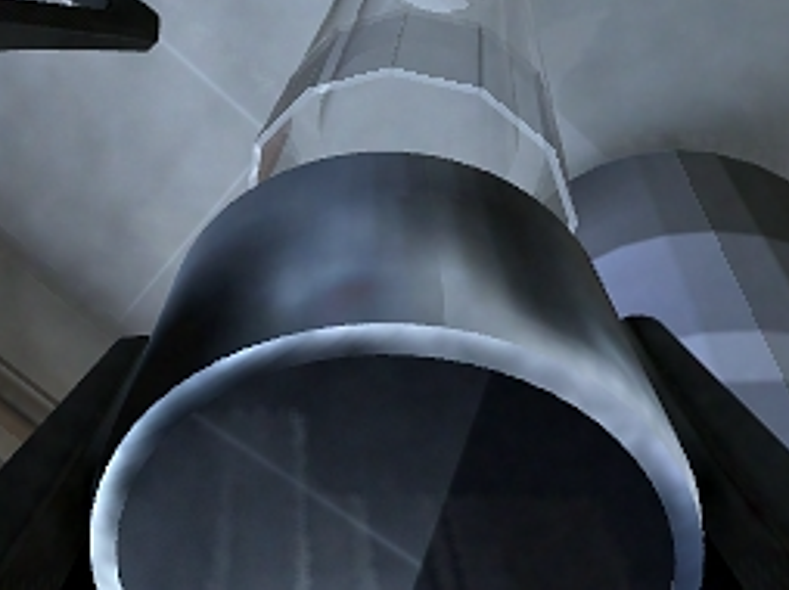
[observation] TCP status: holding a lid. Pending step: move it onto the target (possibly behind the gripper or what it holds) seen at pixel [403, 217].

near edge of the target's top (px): (425, 71)
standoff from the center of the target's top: 24.9 mm
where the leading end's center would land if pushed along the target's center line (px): (402, 236)
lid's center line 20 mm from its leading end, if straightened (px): (365, 487)

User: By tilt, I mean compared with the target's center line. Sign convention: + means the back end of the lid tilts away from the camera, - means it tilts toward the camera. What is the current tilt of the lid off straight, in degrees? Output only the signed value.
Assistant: -6

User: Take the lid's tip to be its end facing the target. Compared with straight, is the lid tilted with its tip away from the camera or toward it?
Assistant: It's tilted with its tip away from the camera.

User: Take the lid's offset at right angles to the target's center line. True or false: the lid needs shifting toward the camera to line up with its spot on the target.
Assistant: True

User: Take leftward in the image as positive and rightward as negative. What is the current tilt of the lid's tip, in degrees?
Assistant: 8°
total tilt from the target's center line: 10°
